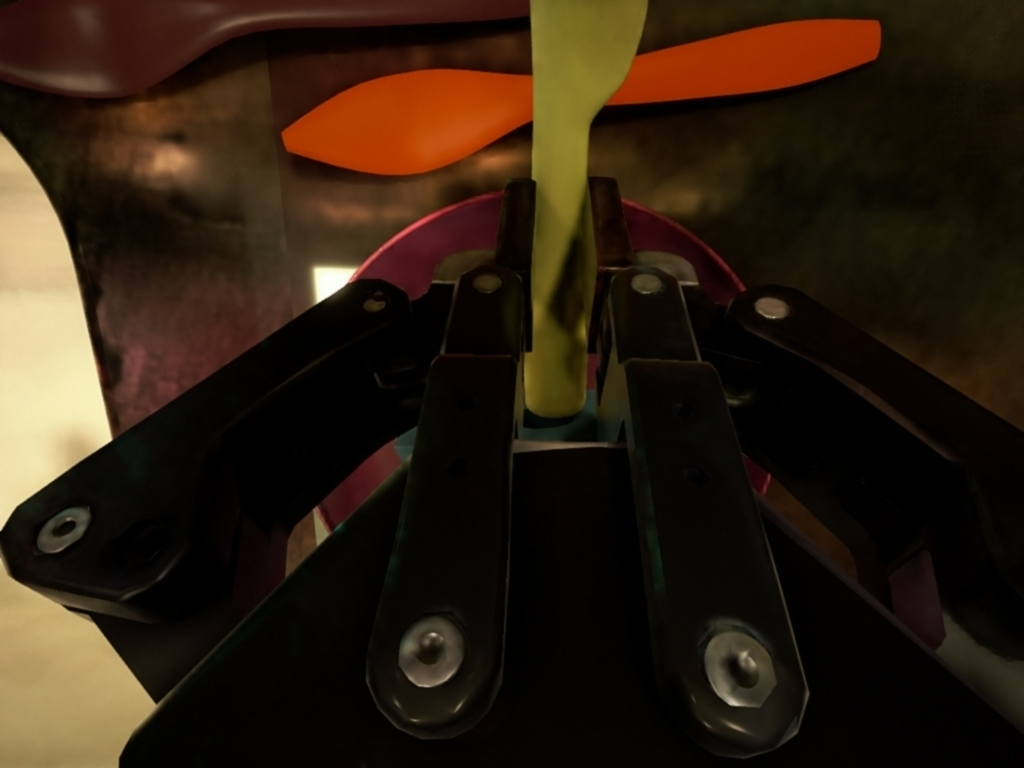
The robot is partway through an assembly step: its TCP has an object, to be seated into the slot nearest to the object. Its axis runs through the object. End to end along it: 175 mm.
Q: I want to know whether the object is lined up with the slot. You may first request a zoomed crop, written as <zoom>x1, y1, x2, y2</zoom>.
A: <zoom>420, 250, 670, 500</zoom>
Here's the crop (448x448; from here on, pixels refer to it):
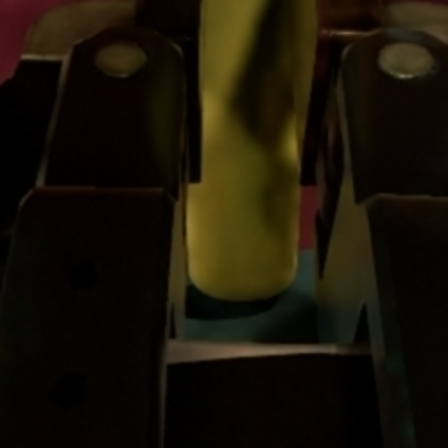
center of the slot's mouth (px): (223, 299)
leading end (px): (241, 296)
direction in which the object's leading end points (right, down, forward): [0.05, 0.70, 0.72]
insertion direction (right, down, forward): [0.15, 0.66, 0.74]
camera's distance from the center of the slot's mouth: 17.4 cm
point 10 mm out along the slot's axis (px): (217, 266)
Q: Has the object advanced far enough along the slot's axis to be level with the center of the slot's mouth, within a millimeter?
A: yes
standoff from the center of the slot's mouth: 0.7 mm
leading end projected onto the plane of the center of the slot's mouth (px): (241, 298)
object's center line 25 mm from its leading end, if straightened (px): (228, 207)
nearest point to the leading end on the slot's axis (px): (223, 297)
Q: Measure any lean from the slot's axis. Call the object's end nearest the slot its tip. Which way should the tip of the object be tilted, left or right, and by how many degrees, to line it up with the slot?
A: Right, 6 degrees
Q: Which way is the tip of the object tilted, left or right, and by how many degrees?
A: Left, 6 degrees
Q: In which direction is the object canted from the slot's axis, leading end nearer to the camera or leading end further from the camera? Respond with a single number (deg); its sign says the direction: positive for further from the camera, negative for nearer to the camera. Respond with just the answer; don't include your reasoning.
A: -2
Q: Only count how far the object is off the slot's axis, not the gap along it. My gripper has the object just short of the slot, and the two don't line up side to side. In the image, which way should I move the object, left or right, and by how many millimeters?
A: Left, 3.6 mm
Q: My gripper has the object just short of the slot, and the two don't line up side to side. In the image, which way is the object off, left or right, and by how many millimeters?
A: Right, 3.6 mm
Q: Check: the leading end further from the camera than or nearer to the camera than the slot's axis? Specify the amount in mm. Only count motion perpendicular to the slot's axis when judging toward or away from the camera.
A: nearer, 0.4 mm
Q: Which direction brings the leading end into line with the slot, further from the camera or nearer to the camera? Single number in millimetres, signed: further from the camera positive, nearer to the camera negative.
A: 0.4
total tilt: 7 deg
